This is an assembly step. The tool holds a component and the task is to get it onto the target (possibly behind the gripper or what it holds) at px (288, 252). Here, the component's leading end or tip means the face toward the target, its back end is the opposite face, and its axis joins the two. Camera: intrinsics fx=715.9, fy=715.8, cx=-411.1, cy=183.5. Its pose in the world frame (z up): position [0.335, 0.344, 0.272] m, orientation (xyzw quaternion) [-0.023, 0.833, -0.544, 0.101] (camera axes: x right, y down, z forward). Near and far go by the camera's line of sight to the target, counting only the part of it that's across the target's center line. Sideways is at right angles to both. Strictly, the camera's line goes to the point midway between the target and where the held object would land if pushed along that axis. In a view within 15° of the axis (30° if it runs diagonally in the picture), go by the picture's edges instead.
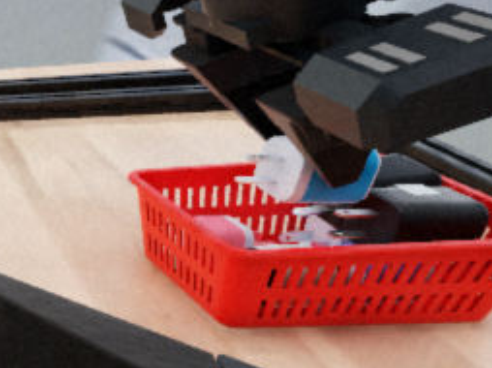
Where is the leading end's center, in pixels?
x=304, y=196

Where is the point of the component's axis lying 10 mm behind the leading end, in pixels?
x=310, y=179

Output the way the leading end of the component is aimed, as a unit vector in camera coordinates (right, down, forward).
[0.10, 0.90, 0.42]

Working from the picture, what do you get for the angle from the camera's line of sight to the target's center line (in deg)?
64 degrees

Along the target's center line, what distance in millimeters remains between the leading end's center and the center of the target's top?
33.4 mm

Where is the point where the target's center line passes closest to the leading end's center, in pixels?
x=304, y=196

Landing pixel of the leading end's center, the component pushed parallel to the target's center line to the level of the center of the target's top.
x=289, y=251

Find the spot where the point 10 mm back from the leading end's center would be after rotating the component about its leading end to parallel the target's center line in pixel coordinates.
x=309, y=179

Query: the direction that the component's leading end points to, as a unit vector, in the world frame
[0.05, -0.02, -1.00]

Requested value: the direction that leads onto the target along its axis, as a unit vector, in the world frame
[0.00, 0.00, -1.00]

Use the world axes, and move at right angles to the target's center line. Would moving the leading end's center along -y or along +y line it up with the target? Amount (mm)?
+y, 0.3 mm

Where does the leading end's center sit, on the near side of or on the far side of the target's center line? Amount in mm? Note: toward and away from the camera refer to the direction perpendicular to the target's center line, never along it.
Can't tell exactly from this view: probably between 6.0 mm to the near side and 5.0 mm to the far side. I'd look again from closer, or from another side.

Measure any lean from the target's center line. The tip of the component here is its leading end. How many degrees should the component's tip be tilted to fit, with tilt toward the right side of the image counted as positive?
3°

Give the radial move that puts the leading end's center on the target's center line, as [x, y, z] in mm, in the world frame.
[0.4, 0.3, 0.0]

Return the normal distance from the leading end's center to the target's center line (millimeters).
0.5 mm
